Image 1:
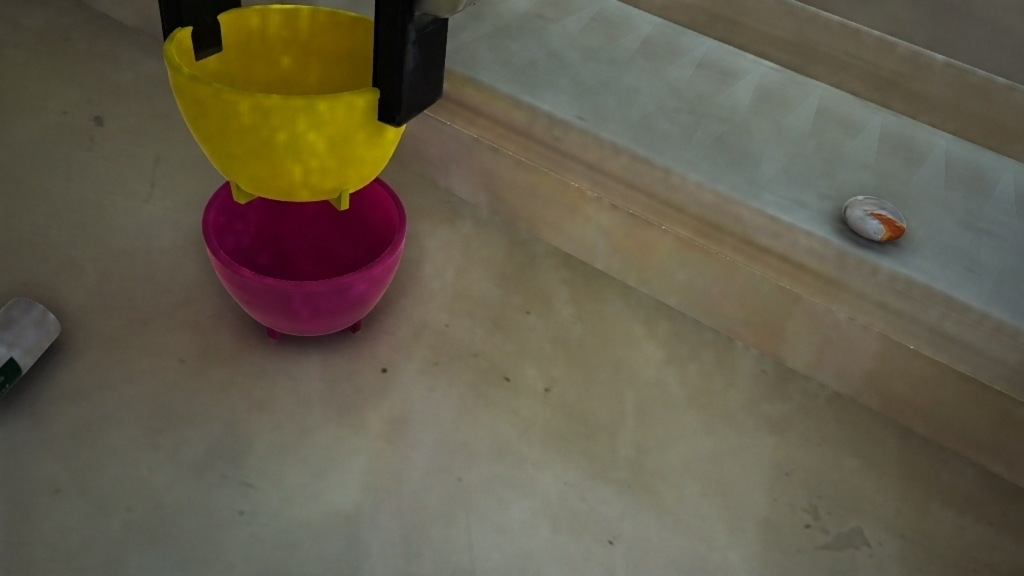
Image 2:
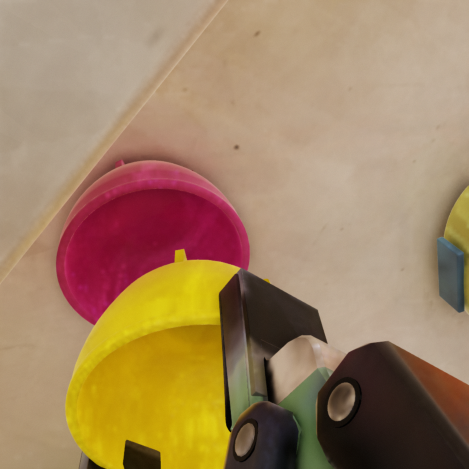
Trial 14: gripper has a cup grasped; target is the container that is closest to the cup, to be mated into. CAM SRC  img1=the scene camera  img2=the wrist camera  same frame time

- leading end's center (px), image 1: x=303, y=171
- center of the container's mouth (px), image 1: x=307, y=215
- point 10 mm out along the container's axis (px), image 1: x=305, y=189
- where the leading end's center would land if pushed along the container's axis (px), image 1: x=307, y=235
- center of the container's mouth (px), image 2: x=156, y=267
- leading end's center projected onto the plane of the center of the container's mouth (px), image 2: x=185, y=264
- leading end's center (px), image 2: x=196, y=313
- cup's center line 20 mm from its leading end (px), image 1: x=299, y=101
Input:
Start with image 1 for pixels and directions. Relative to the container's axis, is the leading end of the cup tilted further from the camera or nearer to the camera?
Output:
nearer
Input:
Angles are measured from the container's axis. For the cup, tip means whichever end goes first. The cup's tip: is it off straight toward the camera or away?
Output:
Toward, by 7°.
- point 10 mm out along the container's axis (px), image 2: x=160, y=287
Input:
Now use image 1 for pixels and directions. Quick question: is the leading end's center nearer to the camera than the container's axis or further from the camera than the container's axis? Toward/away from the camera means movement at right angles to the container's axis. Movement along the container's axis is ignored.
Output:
nearer
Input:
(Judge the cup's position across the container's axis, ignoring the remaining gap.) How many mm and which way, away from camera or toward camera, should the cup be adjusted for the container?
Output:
9 mm away from the camera.
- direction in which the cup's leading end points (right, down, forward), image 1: [-0.12, 0.78, 0.61]
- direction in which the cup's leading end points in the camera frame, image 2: [-0.08, -0.55, 0.83]
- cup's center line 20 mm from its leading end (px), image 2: x=198, y=367
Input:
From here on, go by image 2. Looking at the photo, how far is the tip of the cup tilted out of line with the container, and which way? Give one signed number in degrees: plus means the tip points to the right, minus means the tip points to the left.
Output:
7°
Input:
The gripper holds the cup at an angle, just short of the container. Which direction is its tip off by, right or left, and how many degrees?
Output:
Right, 7 degrees
